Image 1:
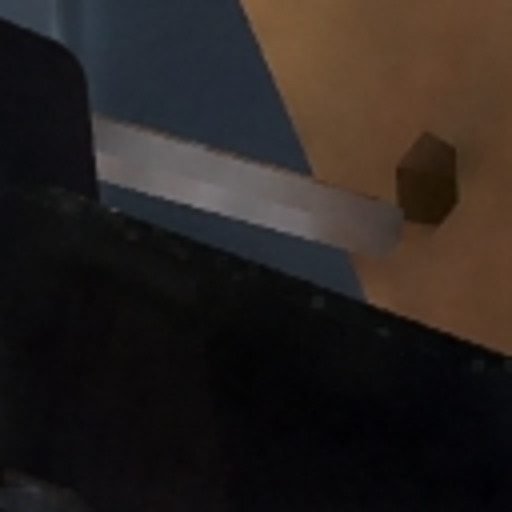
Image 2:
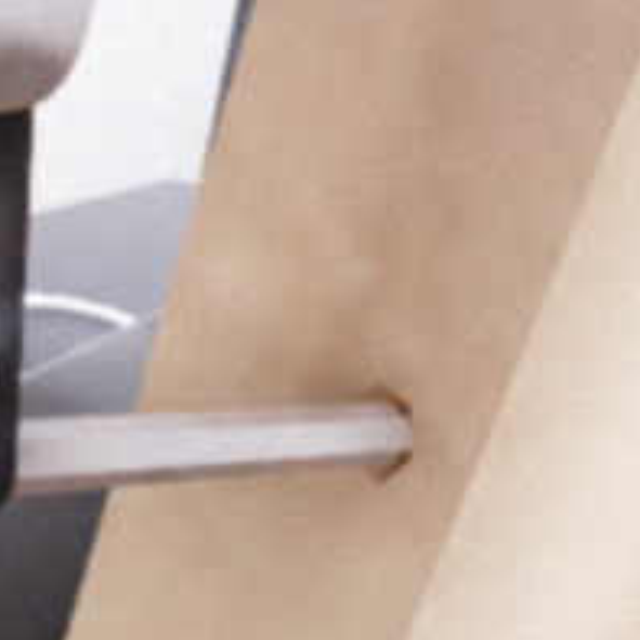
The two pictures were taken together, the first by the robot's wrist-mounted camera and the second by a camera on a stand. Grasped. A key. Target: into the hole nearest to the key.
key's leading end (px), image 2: (390, 433)
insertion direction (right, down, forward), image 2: [0.68, -0.04, 0.73]
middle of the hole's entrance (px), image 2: (378, 433)
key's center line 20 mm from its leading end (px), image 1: (154, 162)
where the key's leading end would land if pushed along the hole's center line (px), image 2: (414, 432)
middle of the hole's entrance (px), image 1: (426, 184)
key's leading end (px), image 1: (385, 229)
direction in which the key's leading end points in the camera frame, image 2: [0.75, -0.05, 0.66]
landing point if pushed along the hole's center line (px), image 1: (412, 234)
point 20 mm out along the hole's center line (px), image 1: (191, 142)
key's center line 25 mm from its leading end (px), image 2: (69, 453)
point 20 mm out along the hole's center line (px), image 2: (157, 446)

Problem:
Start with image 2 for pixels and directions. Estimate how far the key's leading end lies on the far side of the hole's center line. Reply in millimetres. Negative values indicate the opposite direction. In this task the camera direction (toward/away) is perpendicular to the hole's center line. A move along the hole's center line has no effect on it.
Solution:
-3.7

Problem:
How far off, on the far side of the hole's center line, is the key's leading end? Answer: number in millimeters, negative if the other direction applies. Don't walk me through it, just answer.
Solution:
-3.7

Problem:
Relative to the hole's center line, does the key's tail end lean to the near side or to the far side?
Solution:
far side
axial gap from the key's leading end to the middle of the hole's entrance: 2.4 mm

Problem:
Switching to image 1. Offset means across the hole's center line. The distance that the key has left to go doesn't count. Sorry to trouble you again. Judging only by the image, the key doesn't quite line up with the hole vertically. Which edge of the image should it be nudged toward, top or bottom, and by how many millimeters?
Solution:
Top, 3.6 mm
